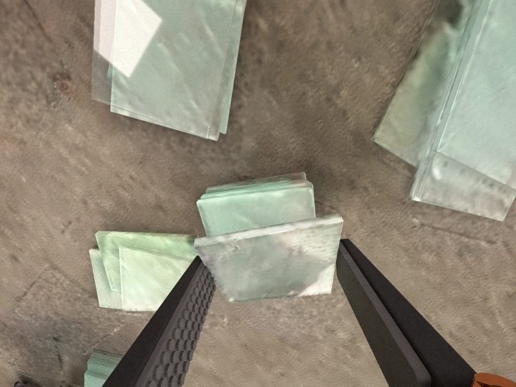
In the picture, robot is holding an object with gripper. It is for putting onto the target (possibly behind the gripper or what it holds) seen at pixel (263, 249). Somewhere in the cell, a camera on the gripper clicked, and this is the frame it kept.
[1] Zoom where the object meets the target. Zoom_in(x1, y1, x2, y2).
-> zoom_in(120, 150, 350, 380)
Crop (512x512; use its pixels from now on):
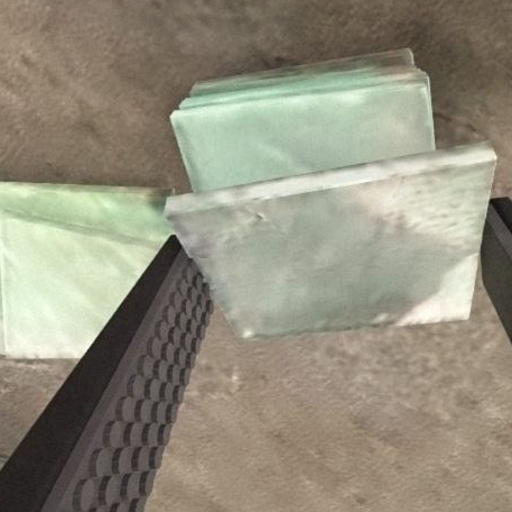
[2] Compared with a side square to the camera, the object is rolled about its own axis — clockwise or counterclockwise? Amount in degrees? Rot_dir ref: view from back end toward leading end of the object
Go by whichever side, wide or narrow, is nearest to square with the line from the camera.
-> Counterclockwise, 4°
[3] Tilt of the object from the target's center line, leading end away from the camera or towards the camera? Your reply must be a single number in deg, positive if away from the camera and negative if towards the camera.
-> -20
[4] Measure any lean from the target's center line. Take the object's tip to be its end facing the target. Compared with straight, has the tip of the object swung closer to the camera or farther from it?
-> closer
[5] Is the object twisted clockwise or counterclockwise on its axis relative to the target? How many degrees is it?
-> Clockwise, 1°
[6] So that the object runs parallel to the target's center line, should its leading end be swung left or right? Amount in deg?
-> Right, 2°
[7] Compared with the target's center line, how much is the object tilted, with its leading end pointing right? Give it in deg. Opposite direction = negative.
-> -2
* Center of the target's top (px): (318, 222)
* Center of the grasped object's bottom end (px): (338, 256)
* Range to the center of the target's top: 13.3 cm
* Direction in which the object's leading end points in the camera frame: [-0.03, -0.66, 0.75]
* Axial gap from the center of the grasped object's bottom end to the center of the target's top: 0.013 m
